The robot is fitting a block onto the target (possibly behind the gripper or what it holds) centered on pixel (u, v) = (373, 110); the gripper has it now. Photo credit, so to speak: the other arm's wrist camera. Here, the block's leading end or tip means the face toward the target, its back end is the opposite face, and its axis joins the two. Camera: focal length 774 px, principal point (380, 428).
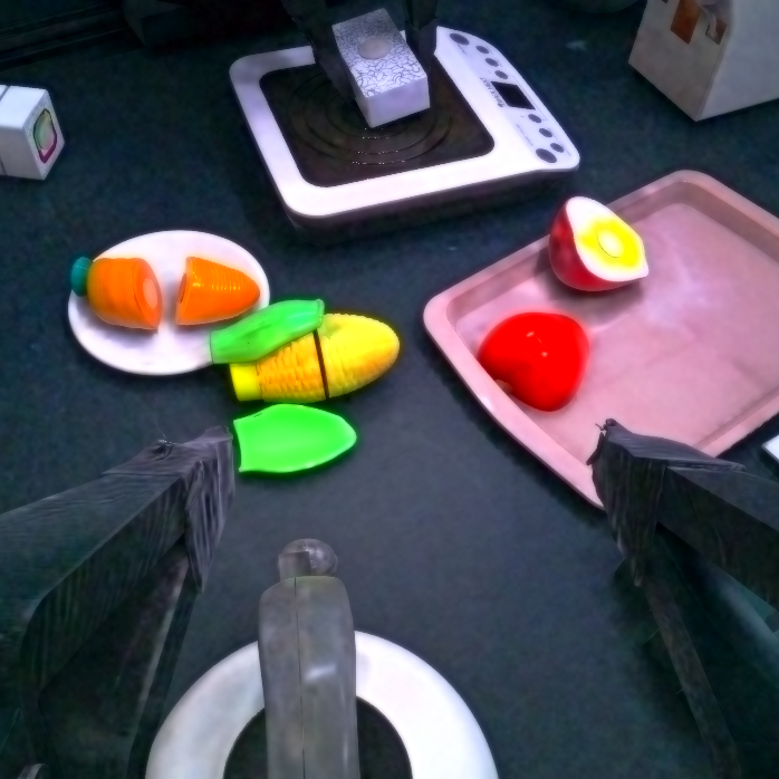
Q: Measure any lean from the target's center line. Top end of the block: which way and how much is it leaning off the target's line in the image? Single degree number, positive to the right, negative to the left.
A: -10°
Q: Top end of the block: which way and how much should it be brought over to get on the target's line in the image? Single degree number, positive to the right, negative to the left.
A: 10°
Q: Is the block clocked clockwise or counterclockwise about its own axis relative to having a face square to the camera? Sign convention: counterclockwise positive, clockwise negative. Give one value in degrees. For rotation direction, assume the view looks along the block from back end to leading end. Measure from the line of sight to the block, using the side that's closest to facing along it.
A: 14
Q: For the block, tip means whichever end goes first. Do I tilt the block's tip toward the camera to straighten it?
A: Yes.
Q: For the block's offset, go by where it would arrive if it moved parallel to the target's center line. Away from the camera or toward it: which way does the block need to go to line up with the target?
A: toward
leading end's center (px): (380, 82)
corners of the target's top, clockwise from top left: (219, 58), (437, 23), (543, 167), (291, 221)
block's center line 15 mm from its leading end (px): (376, 59)
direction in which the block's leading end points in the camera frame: [0.13, 0.49, 0.86]
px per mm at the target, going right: 1.7
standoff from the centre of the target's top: 5.9 mm
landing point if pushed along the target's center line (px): (379, 91)
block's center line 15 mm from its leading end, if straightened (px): (381, 57)
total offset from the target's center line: 19.2 mm
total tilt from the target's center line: 11 degrees
